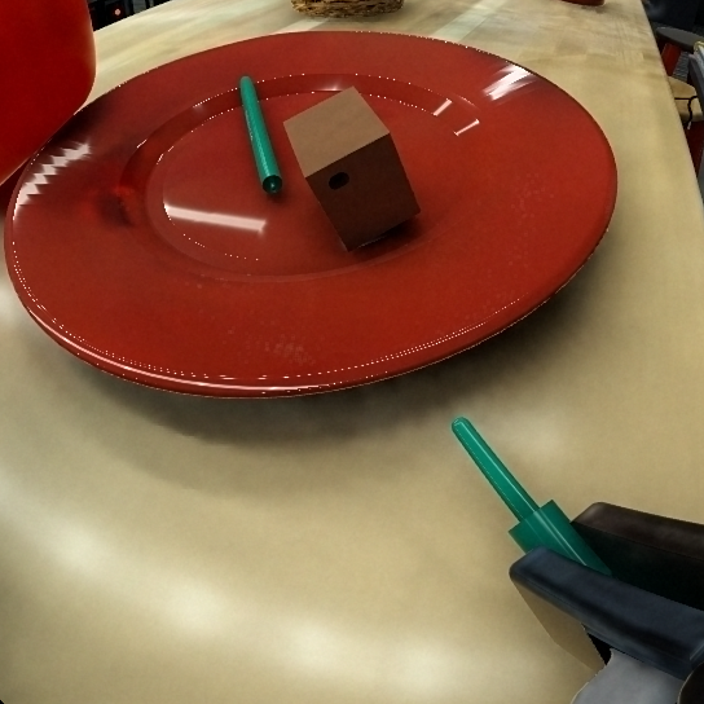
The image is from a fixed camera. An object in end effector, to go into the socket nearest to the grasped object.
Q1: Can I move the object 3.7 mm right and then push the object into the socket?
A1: Not yet. Swing the object's tail end 4.1 degrees left and 7.6 degrees towards the camera, pivoting on its leading end. Then make that move, and guide it straight in.

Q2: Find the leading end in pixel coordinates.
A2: (456, 420)

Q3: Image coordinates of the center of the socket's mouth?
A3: (338, 180)

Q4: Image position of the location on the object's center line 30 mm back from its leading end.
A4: (555, 545)

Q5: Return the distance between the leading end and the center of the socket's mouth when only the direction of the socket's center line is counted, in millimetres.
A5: 83.9 mm

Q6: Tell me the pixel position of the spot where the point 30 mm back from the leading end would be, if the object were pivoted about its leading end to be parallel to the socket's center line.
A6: (544, 552)

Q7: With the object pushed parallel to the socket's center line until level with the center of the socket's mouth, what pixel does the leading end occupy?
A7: (328, 186)
